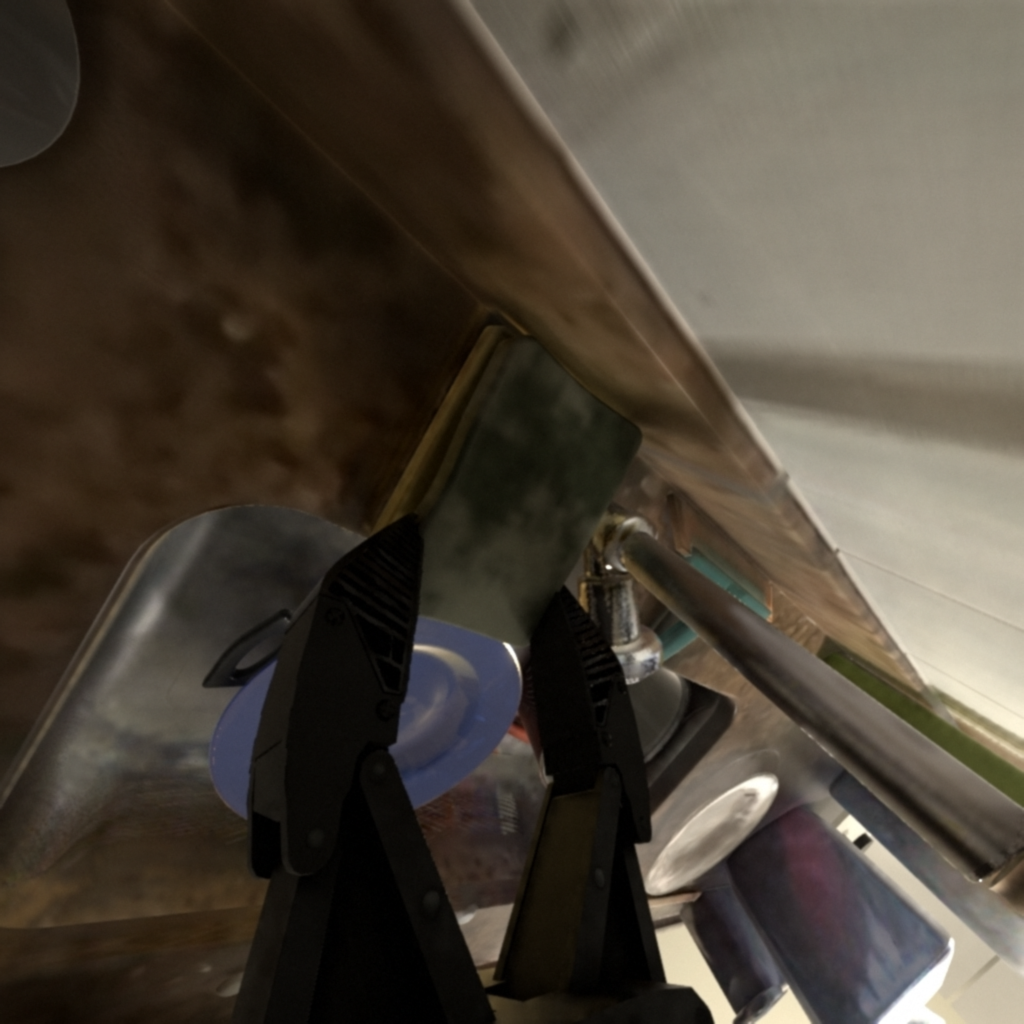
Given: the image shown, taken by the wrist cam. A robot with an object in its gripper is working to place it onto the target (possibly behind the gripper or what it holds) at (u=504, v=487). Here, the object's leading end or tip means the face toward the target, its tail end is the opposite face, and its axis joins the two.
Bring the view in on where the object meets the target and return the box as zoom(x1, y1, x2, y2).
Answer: zoom(210, 270, 730, 790)
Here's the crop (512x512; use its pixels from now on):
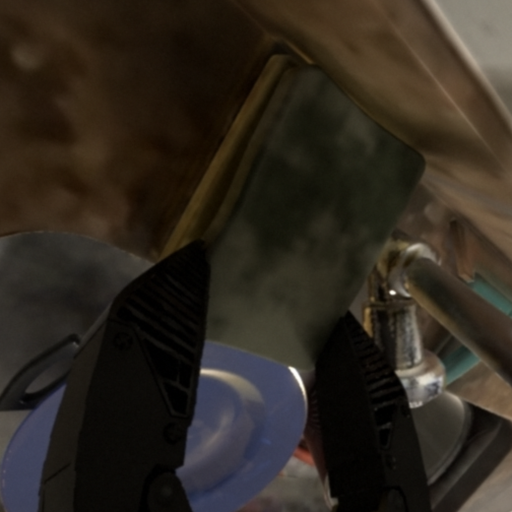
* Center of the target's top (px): (289, 213)
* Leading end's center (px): (291, 226)
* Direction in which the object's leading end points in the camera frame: [-0.43, -0.29, 0.86]
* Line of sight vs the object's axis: 29.2°
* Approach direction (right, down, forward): [-0.38, -0.40, 0.84]
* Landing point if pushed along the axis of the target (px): (282, 216)
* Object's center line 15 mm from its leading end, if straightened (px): (305, 240)
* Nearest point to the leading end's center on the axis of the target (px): (299, 222)

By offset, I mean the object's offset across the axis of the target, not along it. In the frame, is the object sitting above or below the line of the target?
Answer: Below

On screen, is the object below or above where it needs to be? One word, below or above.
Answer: below

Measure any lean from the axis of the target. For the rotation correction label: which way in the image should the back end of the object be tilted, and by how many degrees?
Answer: Left, 3.1°

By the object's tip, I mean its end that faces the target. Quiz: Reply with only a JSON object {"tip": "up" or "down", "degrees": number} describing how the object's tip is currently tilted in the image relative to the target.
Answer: {"tip": "down", "degrees": 6.3}

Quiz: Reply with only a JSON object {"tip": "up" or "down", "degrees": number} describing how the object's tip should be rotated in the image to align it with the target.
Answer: {"tip": "up", "degrees": 6.3}
